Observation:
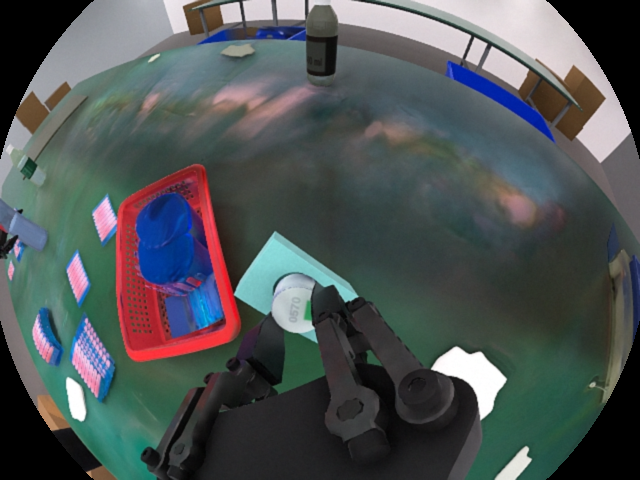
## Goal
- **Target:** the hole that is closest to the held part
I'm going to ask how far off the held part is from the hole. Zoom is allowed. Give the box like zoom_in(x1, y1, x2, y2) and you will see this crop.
zoom_in(220, 220, 340, 340)
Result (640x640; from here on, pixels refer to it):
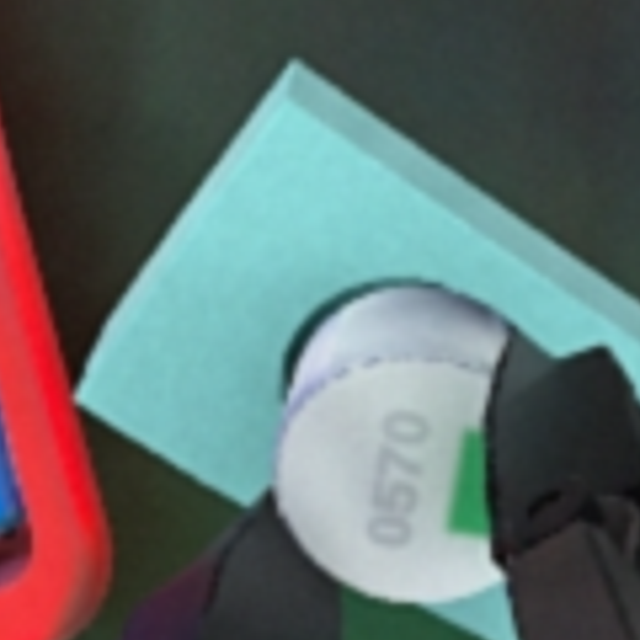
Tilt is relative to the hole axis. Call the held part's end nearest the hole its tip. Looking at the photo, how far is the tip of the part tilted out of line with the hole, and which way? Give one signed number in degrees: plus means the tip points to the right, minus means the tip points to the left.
6°
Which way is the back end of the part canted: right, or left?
It's canted left.
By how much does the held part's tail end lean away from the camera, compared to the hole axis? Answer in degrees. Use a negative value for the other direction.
-3
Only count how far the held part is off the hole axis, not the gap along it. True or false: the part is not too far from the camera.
True
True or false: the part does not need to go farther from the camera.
False
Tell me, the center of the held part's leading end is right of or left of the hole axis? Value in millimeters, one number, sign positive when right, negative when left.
3
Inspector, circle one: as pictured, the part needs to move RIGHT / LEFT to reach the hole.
Left
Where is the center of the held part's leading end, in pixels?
(420, 406)
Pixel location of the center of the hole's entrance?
(398, 388)
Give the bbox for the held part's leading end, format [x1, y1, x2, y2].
[293, 284, 549, 517]
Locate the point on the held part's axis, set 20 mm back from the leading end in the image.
(413, 480)
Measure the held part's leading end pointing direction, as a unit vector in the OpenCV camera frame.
[-0.05, -0.18, 0.98]
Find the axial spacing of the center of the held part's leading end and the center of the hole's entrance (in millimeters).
24 mm
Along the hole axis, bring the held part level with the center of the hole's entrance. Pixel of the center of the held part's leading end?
(408, 330)
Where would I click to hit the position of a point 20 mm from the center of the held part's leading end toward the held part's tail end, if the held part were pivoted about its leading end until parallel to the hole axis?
(433, 486)
